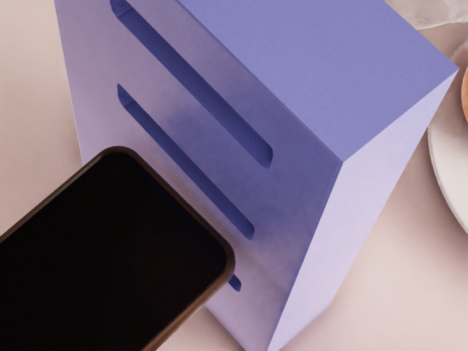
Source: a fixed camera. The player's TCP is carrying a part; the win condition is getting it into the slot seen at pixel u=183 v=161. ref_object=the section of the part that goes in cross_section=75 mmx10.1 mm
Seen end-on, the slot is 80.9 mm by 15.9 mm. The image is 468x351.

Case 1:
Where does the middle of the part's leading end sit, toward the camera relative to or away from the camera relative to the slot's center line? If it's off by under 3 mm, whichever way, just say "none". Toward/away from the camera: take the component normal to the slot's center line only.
away

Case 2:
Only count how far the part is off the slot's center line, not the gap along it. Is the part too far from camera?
Yes

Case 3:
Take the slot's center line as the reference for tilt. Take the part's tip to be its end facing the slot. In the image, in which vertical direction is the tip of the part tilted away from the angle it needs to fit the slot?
Up

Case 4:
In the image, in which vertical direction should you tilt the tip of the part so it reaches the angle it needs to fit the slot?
Down

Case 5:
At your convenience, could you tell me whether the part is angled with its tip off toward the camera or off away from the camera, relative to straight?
Toward

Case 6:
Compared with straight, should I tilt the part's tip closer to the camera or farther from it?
Farther from the camera.

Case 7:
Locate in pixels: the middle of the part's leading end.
x=181, y=198

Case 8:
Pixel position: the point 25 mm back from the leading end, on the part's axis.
x=135, y=239

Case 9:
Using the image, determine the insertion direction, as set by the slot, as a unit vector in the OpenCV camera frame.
[0.74, -0.57, 0.34]

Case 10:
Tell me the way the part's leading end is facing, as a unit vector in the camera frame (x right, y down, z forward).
[0.72, -0.65, 0.27]

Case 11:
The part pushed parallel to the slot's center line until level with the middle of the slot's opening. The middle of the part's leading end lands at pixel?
x=189, y=192

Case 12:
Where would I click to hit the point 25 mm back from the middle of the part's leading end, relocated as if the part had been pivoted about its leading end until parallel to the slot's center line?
x=133, y=235

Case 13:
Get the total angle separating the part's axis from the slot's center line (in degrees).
6
